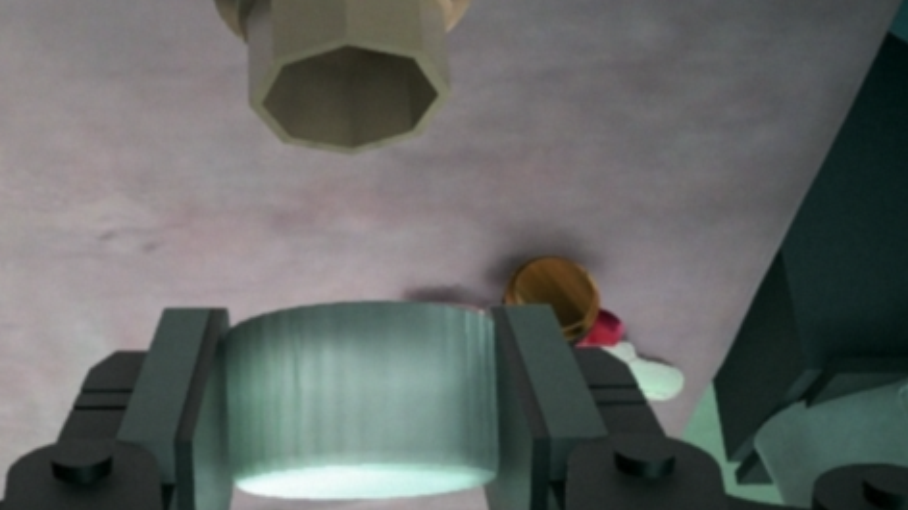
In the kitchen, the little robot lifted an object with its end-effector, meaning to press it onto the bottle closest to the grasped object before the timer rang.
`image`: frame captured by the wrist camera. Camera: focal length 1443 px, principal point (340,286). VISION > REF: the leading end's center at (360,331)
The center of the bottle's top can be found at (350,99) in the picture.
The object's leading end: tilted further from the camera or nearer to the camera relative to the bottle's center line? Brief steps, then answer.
If it were straight, the object would be seen about 64° from end-on
It's seen about 78° from end-on
Its tail end leans 78 - 64 = 14° further from the camera, so its leading end points nearer to the camera
Answer: nearer
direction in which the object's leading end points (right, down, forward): [-0.03, -0.97, 0.25]
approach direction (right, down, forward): [-0.04, -0.88, 0.47]
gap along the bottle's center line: 29.9 mm
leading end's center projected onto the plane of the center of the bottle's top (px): (348,100)
